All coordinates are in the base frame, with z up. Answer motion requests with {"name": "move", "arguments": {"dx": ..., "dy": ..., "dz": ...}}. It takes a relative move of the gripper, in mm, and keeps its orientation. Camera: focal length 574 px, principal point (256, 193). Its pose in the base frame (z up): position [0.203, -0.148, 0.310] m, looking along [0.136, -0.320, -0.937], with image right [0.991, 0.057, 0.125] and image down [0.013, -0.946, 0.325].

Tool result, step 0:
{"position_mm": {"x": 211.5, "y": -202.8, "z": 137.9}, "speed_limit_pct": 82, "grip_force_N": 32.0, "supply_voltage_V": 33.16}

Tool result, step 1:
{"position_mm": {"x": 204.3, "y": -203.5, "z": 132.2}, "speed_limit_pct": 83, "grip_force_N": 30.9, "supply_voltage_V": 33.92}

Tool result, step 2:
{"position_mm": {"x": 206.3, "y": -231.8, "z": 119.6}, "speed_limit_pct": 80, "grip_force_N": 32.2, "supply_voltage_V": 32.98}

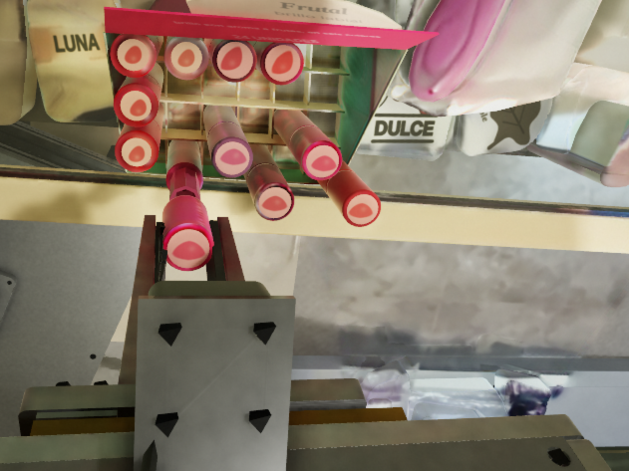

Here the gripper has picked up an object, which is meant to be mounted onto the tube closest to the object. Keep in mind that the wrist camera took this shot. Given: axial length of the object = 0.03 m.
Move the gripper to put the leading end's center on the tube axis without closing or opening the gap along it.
{"name": "move", "arguments": {"dx": 0.4, "dy": -2.0, "dz": 0.0}}
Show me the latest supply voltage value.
32.98 V
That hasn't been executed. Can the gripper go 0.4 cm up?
{"name": "move", "arguments": {"dx": 0.0, "dy": 0.0, "dz": 4.0}}
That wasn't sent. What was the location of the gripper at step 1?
{"x": 204.3, "y": -203.5, "z": 132.2}
